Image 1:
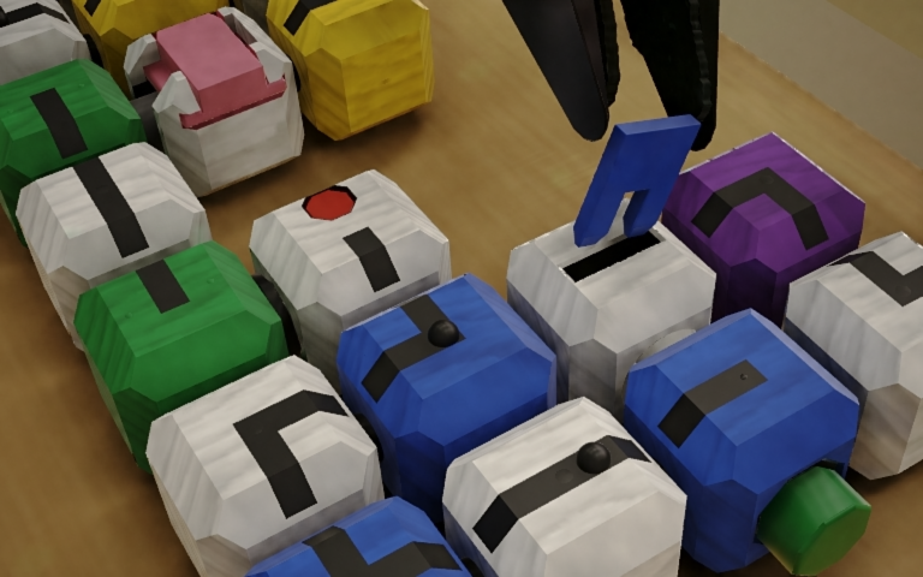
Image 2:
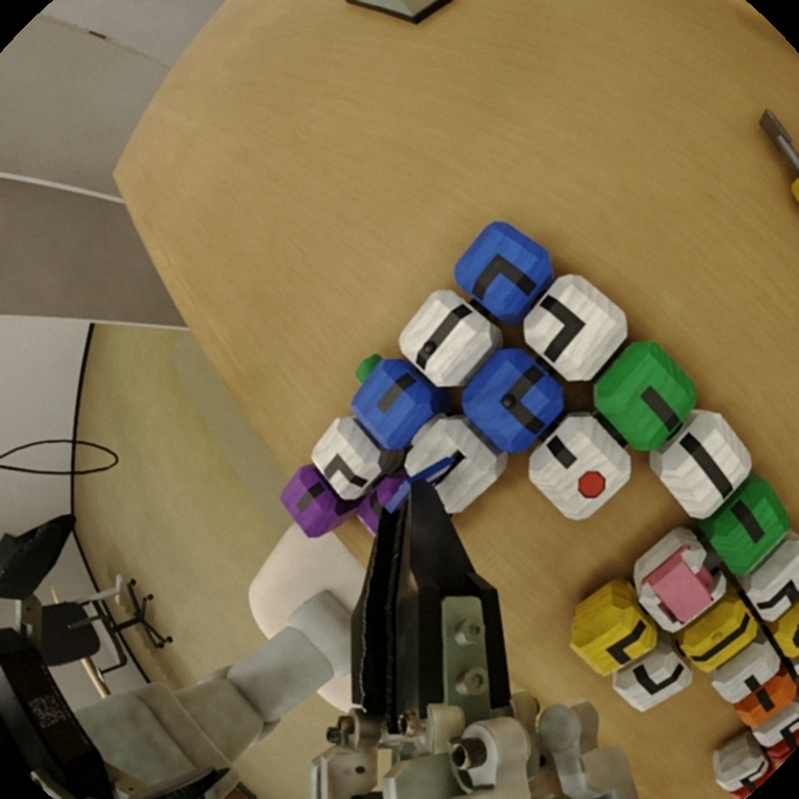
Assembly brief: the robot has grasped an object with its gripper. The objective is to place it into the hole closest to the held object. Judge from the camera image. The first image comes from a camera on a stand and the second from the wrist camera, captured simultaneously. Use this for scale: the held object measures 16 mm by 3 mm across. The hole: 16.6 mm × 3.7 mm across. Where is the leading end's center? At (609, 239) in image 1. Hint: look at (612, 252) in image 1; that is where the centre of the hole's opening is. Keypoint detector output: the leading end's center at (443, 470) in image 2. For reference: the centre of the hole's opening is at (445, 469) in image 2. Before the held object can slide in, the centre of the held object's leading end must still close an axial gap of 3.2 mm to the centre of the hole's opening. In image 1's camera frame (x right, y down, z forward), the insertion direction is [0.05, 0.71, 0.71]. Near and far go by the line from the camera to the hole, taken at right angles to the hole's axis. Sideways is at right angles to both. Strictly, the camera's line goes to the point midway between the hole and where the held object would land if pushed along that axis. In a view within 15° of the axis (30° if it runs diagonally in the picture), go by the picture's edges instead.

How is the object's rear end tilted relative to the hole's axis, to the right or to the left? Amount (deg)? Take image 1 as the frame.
Right, 18°
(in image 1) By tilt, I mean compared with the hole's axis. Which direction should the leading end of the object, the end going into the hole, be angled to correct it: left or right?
right
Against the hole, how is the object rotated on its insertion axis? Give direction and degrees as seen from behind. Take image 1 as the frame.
Anticlockwise 2°
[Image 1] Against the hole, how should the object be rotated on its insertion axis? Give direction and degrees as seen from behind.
Clockwise 2°
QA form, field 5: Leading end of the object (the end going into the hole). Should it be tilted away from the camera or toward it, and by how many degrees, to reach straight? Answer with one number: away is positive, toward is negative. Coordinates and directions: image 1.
9°
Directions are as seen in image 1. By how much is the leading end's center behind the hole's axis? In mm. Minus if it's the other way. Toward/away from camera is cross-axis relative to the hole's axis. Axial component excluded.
-0.4
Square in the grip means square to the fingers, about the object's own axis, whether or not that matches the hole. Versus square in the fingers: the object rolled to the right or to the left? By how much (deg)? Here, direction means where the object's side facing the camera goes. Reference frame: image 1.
Right, 1°
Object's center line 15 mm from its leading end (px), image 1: (642, 163)
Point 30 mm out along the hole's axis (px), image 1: (618, 102)
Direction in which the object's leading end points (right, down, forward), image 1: [-0.27, 0.75, 0.60]
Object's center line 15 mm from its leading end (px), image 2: (413, 488)
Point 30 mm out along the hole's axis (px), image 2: (406, 493)
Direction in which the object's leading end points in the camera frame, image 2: [0.68, -0.23, 0.70]
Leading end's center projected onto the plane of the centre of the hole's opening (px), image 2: (446, 468)
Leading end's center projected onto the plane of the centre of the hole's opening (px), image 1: (608, 254)
